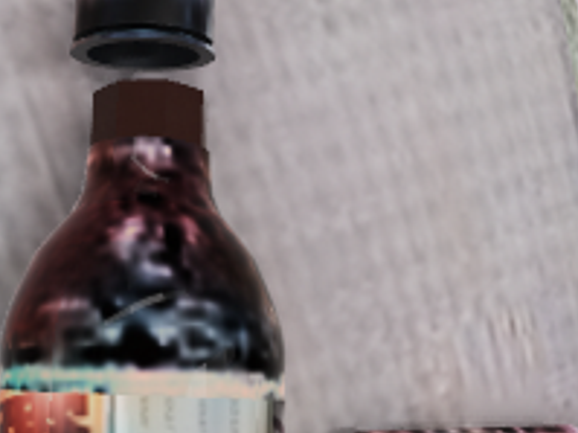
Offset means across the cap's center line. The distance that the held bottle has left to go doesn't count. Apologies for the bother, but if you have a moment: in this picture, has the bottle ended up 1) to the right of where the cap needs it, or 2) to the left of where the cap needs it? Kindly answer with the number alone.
1
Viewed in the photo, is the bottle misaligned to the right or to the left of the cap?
Right
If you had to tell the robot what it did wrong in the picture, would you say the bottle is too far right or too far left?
I'd say it's too far right.
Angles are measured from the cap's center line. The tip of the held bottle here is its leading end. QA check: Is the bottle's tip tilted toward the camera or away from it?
The tip is tilted 8.1° away from the camera.
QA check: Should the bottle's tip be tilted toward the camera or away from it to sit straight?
The tip should be tilted 8.1° toward the camera.
